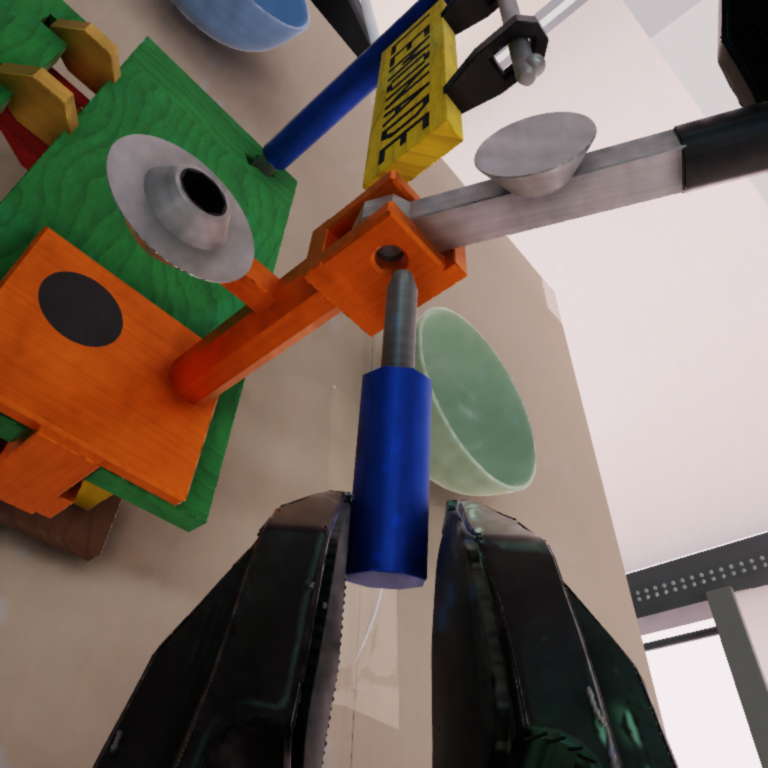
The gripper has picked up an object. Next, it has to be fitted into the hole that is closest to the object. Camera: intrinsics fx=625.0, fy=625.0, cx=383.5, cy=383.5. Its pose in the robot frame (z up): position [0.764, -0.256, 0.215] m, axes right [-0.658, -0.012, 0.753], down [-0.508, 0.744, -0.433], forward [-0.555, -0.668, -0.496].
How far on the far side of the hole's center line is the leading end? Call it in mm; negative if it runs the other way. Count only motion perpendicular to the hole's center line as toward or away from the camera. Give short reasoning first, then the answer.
Leading end at [403, 274], hole at [389, 259]
Gap along the axis ≈ 11.9 mm
Pushed straight in, it lands at [404, 239]
Its miss has a component of 21.5 px closer to the camera
Scale that way ≈ 3.98 px/mm
Offset = 21.5 / 3.98 = 5.4 mm
So: -5.4
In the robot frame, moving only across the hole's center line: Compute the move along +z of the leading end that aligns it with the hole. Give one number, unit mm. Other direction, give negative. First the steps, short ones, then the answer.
Move right ≈ -2.9 mm, along [-0.69, 0.04, 0.73]
Move farther from the camera ≈ 5.4 mm, along [-0.73, 0.02, -0.69]
z: -2.9 × 0.73 + 5.4 × -0.69 = -5.8 mm
So: -5.8
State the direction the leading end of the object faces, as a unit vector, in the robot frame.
[0.14, -0.97, 0.18]
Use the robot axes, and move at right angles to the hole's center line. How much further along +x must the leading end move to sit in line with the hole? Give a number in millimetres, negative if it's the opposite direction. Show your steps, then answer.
Move right ≈ -2.9 mm, along [-0.69, 0.04, 0.73]
Move farther from the camera ≈ 5.4 mm, along [-0.73, 0.02, -0.69]
x: -2.9 × -0.69 + 5.4 × -0.73 = -1.9 mm
So: -1.9
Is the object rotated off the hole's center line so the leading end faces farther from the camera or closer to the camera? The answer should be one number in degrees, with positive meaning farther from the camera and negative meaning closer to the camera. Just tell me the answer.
-14
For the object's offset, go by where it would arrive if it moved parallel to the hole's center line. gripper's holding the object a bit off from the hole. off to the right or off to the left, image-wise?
to the right
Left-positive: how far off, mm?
-2.9 mm
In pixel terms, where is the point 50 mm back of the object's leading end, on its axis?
[388, 526]
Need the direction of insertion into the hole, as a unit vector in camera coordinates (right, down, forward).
[0.05, -0.73, 0.68]
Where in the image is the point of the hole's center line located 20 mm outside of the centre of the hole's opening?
[384, 321]
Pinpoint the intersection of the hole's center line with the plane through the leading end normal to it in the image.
[386, 295]
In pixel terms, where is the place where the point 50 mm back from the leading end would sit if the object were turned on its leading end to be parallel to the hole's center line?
[391, 490]
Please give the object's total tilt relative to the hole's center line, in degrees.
14°
